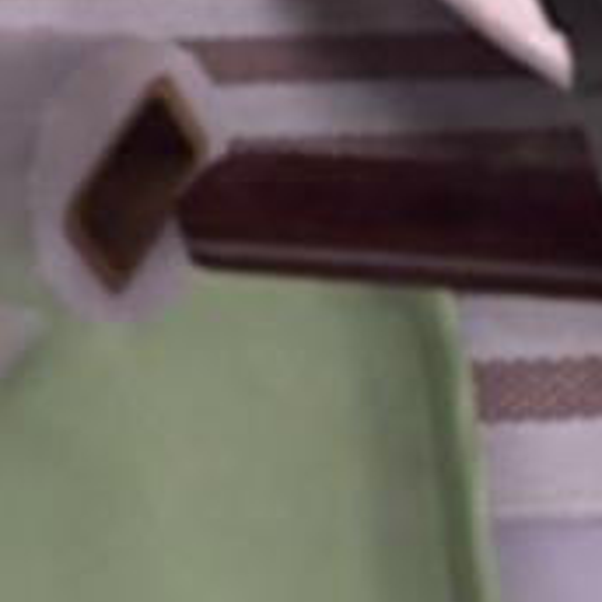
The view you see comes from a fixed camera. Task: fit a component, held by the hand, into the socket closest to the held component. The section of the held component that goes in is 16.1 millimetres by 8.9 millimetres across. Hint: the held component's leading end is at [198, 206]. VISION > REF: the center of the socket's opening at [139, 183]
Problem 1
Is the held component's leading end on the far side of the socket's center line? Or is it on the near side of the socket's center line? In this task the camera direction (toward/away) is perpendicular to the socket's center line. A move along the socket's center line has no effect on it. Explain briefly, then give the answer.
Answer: Leading end at [198, 206], socket at [139, 183]
Gap along the axis ≈ 7.5 mm
Pushed straight in, it lands at [149, 197]
Its miss has a component of 12.7 px to the far side
Scale that way ≈ 5.24 px/mm
Offset = 12.7 / 5.24 = 2.4 mm
=> far side
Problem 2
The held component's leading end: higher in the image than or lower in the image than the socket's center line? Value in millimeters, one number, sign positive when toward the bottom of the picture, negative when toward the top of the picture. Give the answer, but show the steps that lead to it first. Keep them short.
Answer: Leading end at [198, 206], socket at [139, 183]
Gap along the axis ≈ 7.5 mm
Pushed straight in, it lands at [149, 197]
Its miss has a component of 12.8 px toward the bottom of the picture
Scale that way ≈ 8.27 px/mm
Offset = 12.8 / 8.27 = 1.5 mm
=> 1.5
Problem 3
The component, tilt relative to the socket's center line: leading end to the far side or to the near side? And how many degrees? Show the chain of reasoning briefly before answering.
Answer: Leading end at [198, 206]
30 mm back along its center line: [431, 225]
If it were straight, that would be at [420, 247]
The difference has a component of 8.8 px to the far side
At about 4.45 px/mm, that's 8.8 / 4.45 = 2.0 mm
Its tail end leans asin(2.0 / 30) = 4° that way, so its leading end points to the near side
=> 4° to the near side
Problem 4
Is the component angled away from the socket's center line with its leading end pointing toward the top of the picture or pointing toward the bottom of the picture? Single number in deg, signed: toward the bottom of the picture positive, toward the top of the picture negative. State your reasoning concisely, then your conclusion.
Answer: Leading end at [198, 206]
30 mm back along its center line: [431, 225]
If it were straight, that would be at [420, 247]
The difference has a component of 23.1 px toward the top of the picture
At about 9.37 px/mm, that's 23.1 / 9.37 = 2.5 mm
Its tail end leans asin(2.5 / 30) = 5° that way, so its leading end points toward the bottom of the picture
=> 5
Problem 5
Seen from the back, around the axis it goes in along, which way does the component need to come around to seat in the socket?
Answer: Counterclockwise
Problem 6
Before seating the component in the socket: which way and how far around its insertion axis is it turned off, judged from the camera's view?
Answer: clockwise 19°
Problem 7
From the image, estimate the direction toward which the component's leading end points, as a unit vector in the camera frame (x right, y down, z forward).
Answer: [-0.84, -0.05, 0.54]
